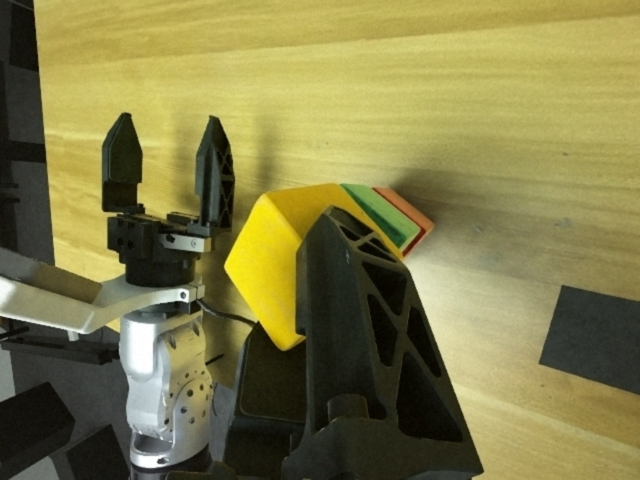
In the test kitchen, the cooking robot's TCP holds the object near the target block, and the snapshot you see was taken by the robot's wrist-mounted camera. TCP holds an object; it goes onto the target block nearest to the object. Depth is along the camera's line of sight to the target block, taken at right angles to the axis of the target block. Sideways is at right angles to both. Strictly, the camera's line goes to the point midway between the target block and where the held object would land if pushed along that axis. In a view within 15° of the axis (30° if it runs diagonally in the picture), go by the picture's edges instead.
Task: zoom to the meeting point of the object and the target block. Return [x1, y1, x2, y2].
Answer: [200, 90, 480, 370]
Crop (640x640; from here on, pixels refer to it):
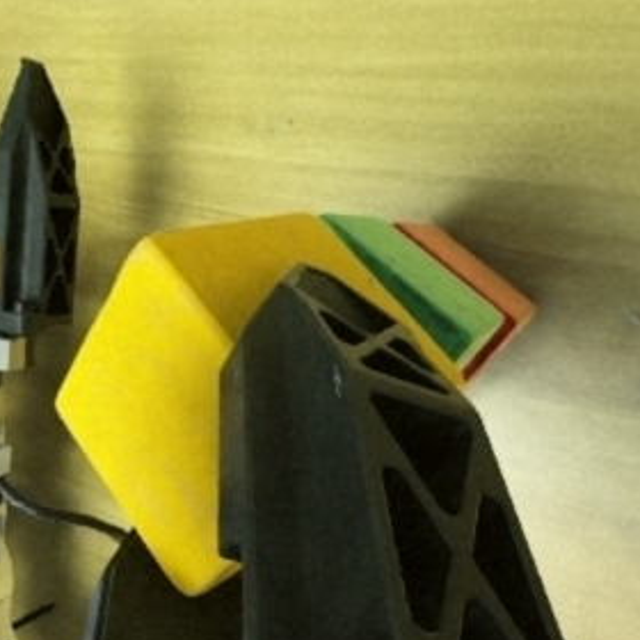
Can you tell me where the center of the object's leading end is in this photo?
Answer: (325, 362)
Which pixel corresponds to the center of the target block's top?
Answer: (333, 349)
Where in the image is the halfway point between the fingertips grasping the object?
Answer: (249, 371)
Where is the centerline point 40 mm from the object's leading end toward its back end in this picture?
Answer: (163, 430)
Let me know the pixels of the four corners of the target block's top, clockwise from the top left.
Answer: (316, 208), (475, 338), (349, 485), (215, 358)
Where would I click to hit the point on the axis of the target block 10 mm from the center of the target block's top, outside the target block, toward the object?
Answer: (313, 356)
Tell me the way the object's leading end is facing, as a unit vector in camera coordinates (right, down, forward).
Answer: [0.63, -0.22, 0.74]
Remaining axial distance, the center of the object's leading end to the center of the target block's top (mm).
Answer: 14 mm
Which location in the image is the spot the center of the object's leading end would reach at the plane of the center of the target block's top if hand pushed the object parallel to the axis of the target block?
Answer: (352, 351)
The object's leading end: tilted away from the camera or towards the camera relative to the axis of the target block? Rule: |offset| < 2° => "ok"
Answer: towards
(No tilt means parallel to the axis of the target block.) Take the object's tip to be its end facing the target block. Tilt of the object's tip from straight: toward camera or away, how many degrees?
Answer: Toward, 14°
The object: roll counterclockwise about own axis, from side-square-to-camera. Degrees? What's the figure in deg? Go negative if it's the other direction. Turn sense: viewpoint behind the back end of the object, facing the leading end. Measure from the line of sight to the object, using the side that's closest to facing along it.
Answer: 22
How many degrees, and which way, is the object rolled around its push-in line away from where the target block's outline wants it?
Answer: 6° clockwise.
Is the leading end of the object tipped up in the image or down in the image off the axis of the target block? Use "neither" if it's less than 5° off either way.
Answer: neither
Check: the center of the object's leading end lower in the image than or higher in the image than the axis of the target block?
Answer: lower
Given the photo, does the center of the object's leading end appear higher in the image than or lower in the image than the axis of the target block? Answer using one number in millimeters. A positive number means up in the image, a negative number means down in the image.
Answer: -2
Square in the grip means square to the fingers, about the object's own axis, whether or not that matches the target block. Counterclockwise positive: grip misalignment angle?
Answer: -5°
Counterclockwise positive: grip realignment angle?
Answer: +5°
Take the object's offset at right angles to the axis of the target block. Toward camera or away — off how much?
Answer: 4 mm toward the camera.
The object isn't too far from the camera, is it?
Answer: No, it isn't.
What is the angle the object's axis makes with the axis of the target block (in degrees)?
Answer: 14°
